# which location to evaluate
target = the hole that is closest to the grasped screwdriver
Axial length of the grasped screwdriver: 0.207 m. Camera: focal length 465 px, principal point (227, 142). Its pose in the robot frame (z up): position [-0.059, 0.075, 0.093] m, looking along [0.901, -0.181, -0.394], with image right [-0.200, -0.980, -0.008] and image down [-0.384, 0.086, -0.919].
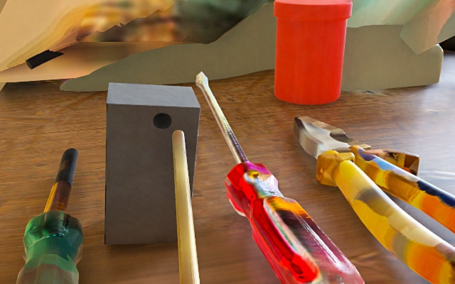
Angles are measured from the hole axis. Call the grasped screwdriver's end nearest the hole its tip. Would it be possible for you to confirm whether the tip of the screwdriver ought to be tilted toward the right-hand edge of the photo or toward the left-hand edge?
It ought to be tilted toward the left-hand edge.

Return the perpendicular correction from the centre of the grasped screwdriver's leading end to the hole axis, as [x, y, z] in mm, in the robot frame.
[0.0, 4.5, -2.5]

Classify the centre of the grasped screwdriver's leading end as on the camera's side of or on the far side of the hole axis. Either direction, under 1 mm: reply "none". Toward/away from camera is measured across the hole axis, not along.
camera's side

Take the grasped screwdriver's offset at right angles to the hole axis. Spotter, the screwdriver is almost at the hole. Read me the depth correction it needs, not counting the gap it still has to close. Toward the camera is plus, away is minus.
-2 mm

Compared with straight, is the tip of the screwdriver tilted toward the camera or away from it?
The tip is tilted 3° toward the camera.

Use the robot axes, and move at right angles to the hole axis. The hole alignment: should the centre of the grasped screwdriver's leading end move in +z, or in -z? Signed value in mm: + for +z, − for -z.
-2

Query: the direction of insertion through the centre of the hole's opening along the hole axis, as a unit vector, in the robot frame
[1.00, -0.01, 0.00]

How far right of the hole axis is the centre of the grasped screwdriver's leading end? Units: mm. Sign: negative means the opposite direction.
5

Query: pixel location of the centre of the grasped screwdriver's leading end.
(178, 134)

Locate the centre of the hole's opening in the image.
(162, 121)

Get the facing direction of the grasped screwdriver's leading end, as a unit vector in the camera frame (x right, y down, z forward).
[-0.08, -0.45, 0.89]

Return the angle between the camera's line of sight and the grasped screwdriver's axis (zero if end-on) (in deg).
26°

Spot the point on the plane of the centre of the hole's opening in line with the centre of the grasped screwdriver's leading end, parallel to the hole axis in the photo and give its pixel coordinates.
(172, 114)
